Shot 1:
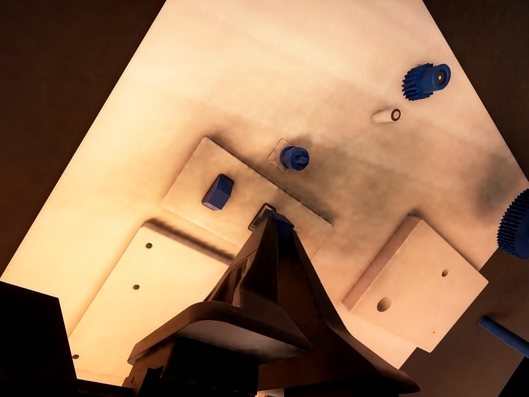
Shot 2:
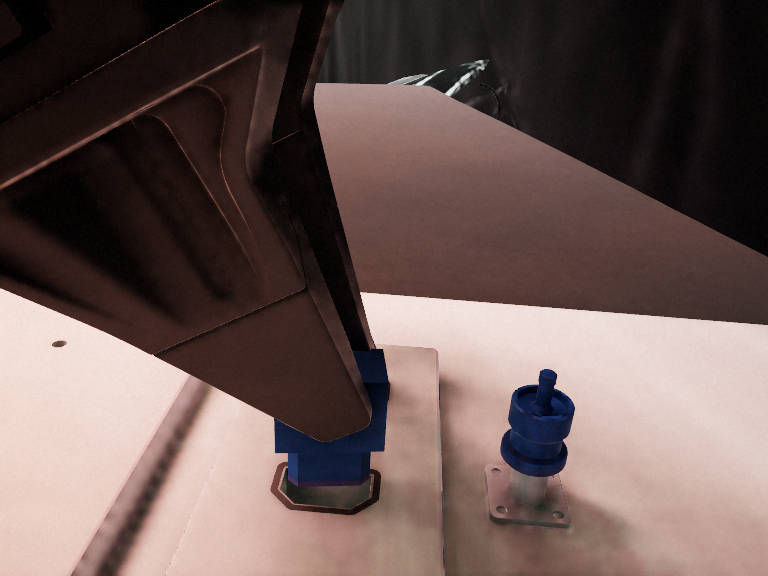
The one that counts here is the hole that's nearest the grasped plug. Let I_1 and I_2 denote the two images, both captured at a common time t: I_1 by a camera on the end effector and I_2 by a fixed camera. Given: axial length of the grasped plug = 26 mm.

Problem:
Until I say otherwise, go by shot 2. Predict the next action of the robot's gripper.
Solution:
It's lined up and straight, so push it straight in.
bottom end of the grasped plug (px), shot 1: (265, 221)
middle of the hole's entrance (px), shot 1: (264, 220)
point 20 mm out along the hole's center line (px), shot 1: (272, 232)
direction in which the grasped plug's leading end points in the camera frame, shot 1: [-0.25, -0.27, 0.93]
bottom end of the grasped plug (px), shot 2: (328, 472)
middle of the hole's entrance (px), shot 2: (325, 487)
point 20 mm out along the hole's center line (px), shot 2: (328, 409)
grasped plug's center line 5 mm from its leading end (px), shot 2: (329, 453)
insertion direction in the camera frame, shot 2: [-0.06, 0.90, 0.43]
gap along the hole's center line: 3.7 mm
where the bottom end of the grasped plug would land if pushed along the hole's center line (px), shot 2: (328, 486)
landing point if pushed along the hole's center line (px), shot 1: (263, 219)
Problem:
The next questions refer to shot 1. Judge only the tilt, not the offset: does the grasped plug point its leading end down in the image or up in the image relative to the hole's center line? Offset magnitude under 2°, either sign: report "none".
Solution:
none
